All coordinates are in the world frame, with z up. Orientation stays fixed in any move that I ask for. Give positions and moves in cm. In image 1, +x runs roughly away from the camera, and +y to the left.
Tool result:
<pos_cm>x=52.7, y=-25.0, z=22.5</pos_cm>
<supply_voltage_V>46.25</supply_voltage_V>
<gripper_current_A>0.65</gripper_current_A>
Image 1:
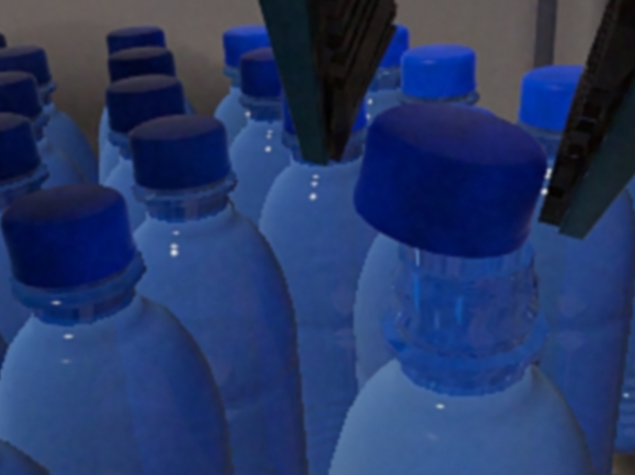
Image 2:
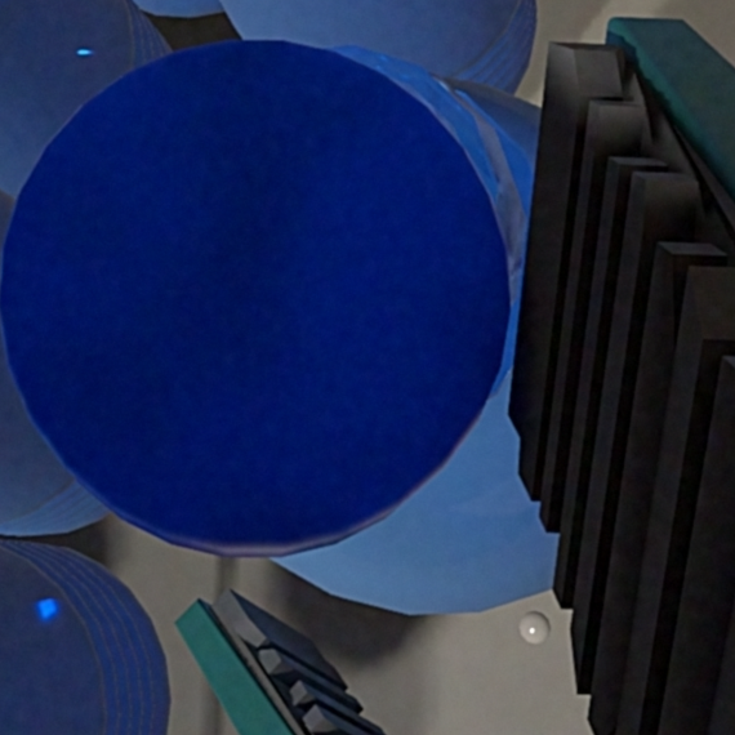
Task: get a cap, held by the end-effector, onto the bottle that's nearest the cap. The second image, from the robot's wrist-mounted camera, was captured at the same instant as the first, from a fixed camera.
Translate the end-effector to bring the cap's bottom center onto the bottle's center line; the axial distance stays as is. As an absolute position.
x=53.7, y=-25.4, z=22.5
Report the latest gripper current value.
0.65 A
